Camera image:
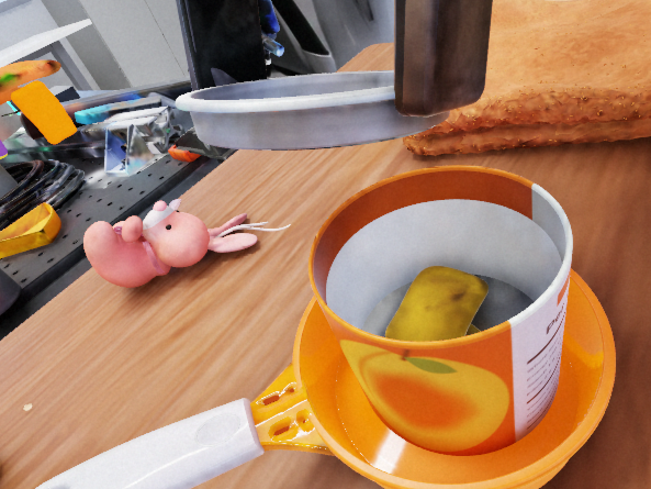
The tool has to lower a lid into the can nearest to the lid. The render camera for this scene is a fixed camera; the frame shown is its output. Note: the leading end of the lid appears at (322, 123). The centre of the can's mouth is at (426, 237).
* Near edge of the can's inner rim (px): (465, 336)
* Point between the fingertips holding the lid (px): (320, 124)
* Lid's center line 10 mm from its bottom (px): (319, 79)
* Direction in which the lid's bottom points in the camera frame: [0.07, 0.90, 0.43]
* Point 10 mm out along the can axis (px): (420, 206)
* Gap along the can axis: 30 mm

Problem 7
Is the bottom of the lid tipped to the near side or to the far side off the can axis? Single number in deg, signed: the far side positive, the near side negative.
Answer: -15

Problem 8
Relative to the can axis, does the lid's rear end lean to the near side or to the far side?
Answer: Far side

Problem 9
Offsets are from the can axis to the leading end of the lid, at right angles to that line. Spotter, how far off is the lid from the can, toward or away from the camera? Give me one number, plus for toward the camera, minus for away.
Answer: -17 mm

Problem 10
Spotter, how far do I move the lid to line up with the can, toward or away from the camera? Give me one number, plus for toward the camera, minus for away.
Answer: +17 mm

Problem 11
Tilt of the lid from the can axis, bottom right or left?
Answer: Left

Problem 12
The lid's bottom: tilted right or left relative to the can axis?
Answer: Left
